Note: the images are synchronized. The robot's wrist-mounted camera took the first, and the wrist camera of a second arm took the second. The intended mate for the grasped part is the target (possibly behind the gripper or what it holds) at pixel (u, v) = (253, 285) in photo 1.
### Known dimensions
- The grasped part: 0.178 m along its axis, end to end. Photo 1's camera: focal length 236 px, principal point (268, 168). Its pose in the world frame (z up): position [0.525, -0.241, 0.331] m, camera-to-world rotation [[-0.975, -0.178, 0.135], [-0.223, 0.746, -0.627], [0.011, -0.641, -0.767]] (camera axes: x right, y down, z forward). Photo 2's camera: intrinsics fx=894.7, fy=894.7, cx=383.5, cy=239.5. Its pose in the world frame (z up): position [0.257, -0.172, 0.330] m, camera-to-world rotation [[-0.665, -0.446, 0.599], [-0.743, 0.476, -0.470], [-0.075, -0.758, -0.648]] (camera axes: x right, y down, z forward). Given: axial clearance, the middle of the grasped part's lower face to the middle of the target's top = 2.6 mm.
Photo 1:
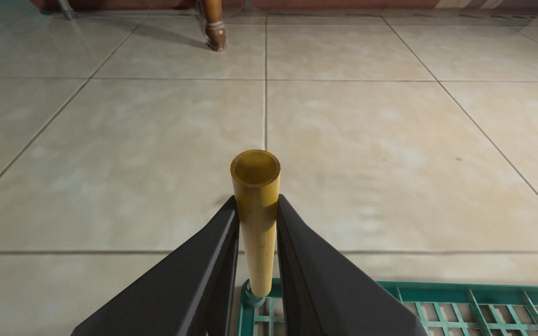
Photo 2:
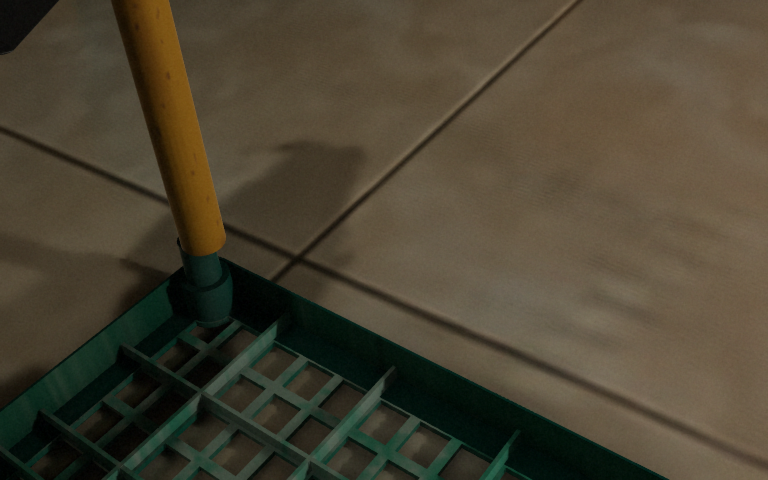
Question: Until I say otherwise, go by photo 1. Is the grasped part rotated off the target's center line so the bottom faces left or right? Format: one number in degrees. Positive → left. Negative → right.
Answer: 0
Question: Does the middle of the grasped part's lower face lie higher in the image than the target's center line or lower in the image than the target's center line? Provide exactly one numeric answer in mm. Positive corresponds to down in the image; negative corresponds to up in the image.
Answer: 1
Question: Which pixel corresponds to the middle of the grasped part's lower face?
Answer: (261, 286)
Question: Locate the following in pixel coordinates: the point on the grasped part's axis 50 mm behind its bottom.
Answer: (260, 270)
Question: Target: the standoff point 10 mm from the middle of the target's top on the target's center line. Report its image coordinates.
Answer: (252, 282)
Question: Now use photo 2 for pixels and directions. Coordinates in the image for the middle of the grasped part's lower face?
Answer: (203, 241)
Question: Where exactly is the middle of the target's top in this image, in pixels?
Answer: (194, 238)
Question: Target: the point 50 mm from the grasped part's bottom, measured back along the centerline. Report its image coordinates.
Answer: (178, 146)
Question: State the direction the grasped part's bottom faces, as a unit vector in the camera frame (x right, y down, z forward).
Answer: [0.07, 0.76, 0.65]
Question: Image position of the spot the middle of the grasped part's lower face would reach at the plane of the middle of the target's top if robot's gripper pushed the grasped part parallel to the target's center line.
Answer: (205, 245)
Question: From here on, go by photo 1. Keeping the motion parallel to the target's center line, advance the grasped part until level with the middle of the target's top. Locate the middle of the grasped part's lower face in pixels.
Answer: (261, 287)
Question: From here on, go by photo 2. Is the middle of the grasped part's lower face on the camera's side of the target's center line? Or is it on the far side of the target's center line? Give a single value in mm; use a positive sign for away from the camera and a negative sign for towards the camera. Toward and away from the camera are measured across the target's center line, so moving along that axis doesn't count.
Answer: -7
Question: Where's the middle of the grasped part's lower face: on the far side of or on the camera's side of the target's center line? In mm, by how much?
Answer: camera's side, 7 mm
